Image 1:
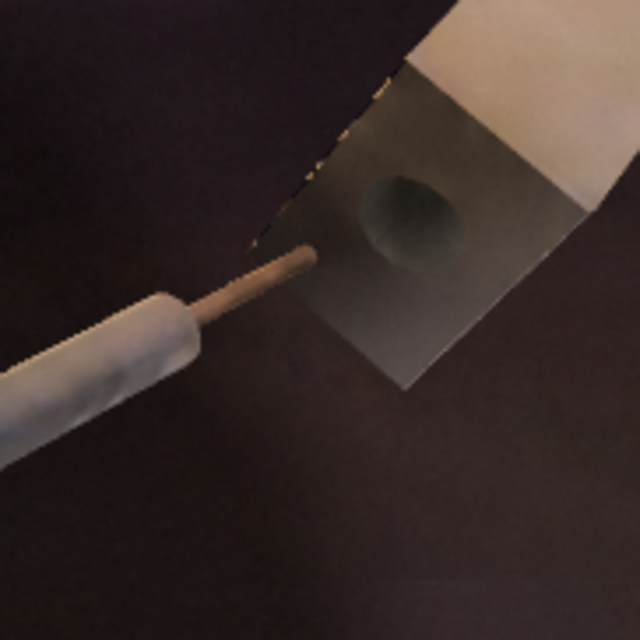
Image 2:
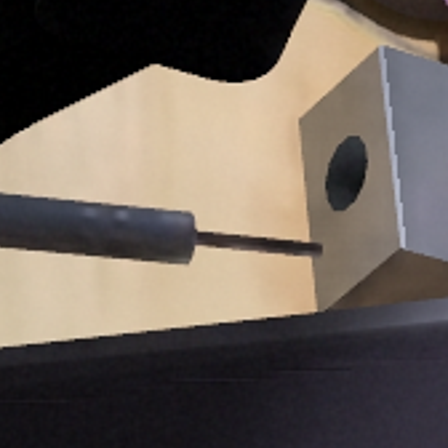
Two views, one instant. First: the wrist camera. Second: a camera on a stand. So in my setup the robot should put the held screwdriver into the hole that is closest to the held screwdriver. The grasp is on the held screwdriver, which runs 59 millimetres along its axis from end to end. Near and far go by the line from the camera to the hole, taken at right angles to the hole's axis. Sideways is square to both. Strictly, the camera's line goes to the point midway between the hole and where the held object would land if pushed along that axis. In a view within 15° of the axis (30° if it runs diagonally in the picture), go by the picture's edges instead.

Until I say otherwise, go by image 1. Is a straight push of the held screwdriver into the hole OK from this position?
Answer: No. Swing the held screwdriver's tail end 15 degrees right, pivoting on its leading end. Move the held screwdriver 4 mm right and 8 mm toward the camera. Then push it straight in.
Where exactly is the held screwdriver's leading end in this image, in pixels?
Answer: (308, 254)
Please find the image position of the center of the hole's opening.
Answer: (410, 225)
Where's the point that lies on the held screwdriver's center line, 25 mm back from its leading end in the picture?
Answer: (61, 387)
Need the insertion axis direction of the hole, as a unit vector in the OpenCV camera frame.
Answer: [0.58, -0.50, 0.64]
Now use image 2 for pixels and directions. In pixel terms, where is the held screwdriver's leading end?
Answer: (320, 250)
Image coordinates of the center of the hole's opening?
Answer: (346, 173)
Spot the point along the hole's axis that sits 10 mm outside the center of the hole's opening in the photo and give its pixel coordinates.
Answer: (266, 150)
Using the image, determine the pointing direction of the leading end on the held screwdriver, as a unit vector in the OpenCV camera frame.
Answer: [0.92, 0.10, 0.38]
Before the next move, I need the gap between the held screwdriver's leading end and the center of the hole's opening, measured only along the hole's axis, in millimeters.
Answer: 1 mm
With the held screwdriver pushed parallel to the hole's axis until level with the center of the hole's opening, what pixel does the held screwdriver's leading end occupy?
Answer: (331, 253)
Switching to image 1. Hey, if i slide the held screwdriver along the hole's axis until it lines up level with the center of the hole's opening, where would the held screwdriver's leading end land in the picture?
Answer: (317, 244)
